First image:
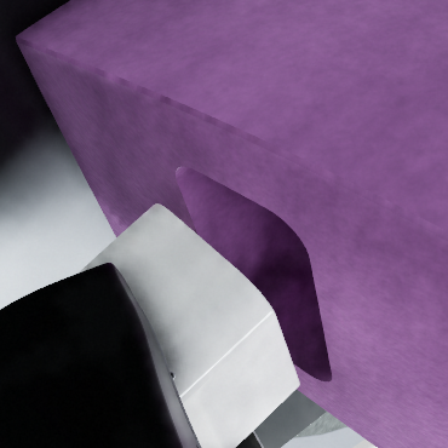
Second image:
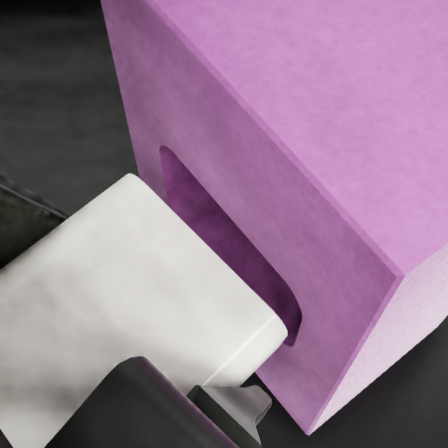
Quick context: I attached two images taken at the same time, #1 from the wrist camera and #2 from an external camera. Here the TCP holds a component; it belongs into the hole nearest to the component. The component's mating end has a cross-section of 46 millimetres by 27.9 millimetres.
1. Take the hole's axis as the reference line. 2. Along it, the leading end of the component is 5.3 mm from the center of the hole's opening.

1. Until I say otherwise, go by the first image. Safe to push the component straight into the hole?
No. Tilt the component's tail end 9° toward the viewer, pivoting on its leading end. Twist it 9° anticlockwise, as seen from its tail end. Shift the component 0.5 mm toward the bottom of the picture and 0.5 mm toward the viewer. Then slide it straight in.

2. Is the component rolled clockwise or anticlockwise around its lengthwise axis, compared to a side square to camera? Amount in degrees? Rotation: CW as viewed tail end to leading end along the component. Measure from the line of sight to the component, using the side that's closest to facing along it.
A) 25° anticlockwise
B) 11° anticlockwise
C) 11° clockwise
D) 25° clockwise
A
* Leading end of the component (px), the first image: x=235, y=303
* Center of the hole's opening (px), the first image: x=259, y=284
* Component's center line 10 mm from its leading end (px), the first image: x=193, y=343
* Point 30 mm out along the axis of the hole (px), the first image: x=135, y=405
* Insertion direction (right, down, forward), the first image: [0.67, -0.68, 0.30]
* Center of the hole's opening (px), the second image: x=228, y=250
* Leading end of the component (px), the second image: x=208, y=265
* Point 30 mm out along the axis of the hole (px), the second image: x=101, y=330
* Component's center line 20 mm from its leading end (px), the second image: x=133, y=330
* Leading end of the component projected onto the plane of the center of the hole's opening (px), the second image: x=228, y=252
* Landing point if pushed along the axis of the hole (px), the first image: x=256, y=283

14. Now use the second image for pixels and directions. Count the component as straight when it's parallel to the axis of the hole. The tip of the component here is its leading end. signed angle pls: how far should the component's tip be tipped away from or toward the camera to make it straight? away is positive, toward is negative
+2°

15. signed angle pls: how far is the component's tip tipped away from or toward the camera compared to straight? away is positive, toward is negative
-2°
